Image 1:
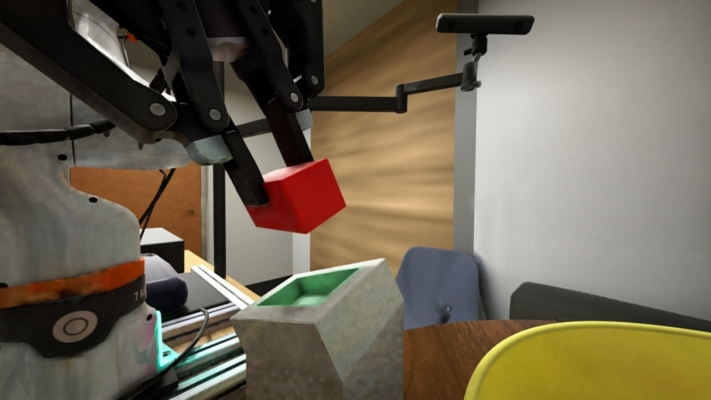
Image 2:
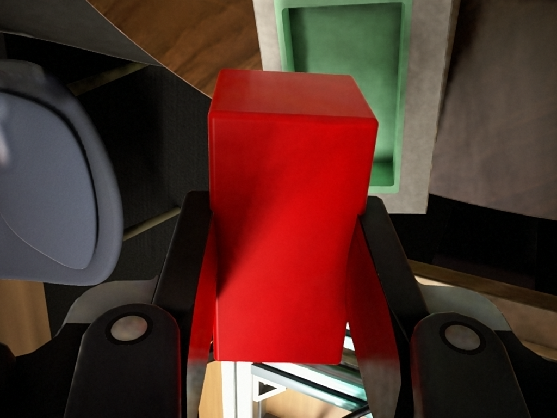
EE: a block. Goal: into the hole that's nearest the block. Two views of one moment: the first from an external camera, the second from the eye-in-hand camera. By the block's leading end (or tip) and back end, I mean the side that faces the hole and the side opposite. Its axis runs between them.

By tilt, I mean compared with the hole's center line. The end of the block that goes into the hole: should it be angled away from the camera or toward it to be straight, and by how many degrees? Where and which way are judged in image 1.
Toward the camera, 17°

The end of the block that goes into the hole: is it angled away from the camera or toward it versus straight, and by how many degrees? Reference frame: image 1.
Away from the camera, 17°

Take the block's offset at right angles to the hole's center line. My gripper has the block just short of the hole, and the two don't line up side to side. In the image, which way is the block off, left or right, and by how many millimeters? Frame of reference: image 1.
Right, 13 mm

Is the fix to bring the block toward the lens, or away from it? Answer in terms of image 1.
Toward the lens, 7 mm.

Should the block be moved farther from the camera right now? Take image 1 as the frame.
No

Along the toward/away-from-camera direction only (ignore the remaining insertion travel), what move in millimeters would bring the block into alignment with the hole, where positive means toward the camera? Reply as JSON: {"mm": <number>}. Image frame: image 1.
{"mm": 7}
